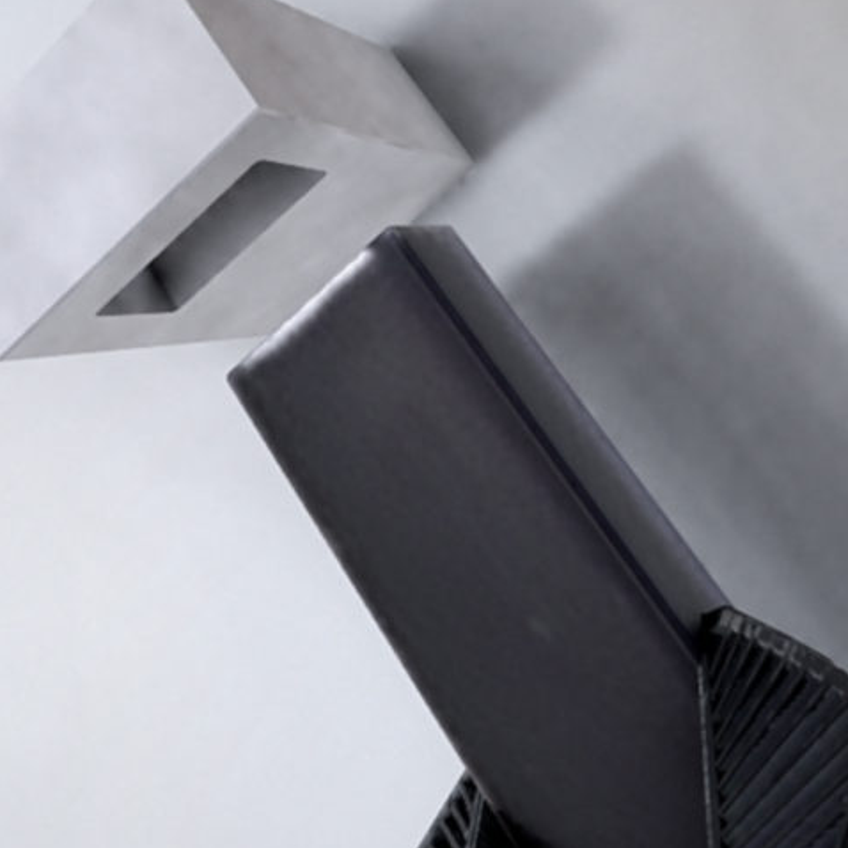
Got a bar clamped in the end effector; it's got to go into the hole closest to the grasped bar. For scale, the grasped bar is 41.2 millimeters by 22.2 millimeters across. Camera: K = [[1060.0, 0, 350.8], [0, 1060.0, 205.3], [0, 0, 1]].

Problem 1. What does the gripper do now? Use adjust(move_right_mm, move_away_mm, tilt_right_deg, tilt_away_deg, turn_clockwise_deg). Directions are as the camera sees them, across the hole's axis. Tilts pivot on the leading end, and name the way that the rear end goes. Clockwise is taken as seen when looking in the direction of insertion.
adjust(-12.7, 5.9, -1, 0, 4)

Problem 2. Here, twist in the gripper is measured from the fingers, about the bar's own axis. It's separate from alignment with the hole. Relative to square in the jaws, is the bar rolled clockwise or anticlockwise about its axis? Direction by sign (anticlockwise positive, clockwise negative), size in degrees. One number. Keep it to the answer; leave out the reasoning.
-1.3

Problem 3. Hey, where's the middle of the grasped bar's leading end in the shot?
(336, 298)

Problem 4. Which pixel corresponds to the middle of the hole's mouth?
(213, 242)

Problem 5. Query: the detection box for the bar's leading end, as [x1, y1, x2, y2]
[220, 220, 450, 377]

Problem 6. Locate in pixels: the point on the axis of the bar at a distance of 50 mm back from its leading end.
(513, 559)

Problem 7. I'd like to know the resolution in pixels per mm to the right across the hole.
5.6

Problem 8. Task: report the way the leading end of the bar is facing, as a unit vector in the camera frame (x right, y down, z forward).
[-0.55, -0.77, 0.32]

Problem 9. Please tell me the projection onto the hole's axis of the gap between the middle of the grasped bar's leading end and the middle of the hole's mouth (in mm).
22.8 mm

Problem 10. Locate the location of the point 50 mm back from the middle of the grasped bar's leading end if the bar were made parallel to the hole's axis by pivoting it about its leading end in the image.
(511, 561)

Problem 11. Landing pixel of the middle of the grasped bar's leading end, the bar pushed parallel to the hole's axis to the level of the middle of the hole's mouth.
(267, 193)
